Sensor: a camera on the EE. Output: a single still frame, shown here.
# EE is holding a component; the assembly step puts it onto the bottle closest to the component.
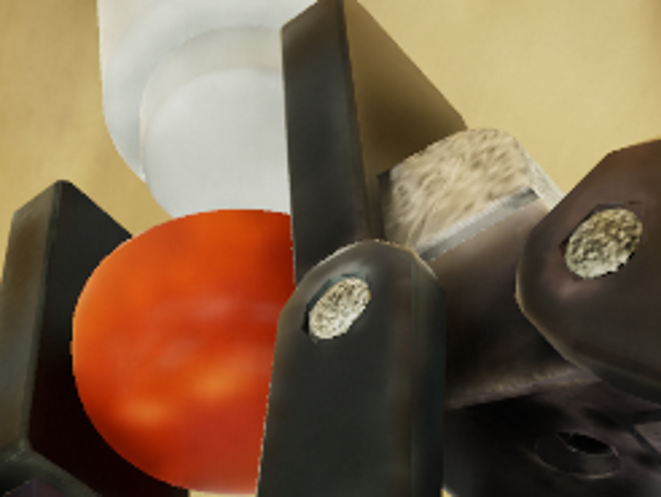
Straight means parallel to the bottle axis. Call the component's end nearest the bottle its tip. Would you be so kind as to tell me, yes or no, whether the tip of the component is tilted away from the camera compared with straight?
No

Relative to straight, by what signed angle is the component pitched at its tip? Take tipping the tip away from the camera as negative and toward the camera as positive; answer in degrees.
+5°

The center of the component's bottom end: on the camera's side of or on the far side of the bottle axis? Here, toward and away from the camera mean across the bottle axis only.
camera's side

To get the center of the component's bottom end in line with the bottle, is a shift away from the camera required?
yes

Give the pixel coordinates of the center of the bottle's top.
(242, 160)

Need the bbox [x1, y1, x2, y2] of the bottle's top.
[140, 70, 344, 242]

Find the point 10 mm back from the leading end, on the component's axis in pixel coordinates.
(239, 413)

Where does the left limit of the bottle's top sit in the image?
(139, 170)

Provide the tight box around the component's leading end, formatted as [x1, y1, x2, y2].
[74, 205, 404, 434]

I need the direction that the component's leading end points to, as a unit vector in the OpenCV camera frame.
[0.03, -0.69, 0.73]

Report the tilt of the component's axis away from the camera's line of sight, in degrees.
46

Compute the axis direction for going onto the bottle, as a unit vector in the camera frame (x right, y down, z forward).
[0.00, -0.61, 0.79]

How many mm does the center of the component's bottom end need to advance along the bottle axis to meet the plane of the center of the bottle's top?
29 mm

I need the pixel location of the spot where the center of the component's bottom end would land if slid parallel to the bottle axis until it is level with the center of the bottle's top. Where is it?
(223, 154)

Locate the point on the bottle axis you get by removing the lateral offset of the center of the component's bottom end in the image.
(260, 336)
